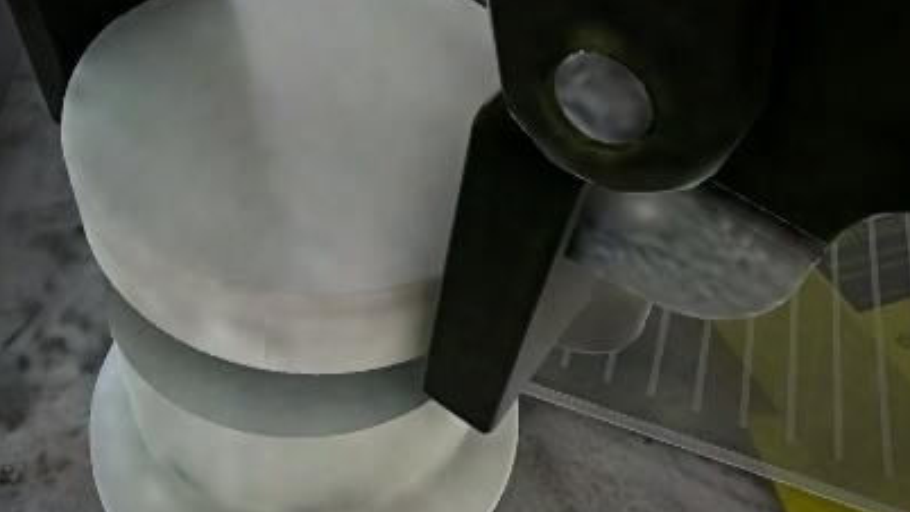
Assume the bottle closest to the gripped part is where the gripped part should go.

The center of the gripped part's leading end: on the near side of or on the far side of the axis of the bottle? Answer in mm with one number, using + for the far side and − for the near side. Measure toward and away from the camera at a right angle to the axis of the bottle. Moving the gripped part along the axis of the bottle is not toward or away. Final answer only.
5.5

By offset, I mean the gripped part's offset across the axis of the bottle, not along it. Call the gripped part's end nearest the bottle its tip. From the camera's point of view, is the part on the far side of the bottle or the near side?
The far side

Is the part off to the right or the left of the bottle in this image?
The right

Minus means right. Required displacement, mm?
1.2 mm

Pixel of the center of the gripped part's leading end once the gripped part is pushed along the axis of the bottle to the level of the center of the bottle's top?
(319, 219)

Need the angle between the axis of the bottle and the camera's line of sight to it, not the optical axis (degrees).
41 degrees

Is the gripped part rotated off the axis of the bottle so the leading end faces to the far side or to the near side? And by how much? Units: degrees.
far side, 4 degrees

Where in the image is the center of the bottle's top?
(307, 258)

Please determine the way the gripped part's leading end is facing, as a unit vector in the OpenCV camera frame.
[-0.10, 0.67, 0.74]

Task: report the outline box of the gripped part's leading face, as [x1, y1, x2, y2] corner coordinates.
[81, 30, 541, 376]

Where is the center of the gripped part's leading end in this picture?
(319, 171)

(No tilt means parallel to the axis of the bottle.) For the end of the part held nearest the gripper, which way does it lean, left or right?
right

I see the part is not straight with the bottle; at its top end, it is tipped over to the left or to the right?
It is tipped to the right.

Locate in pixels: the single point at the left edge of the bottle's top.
(104, 260)

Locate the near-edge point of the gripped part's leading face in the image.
(320, 376)
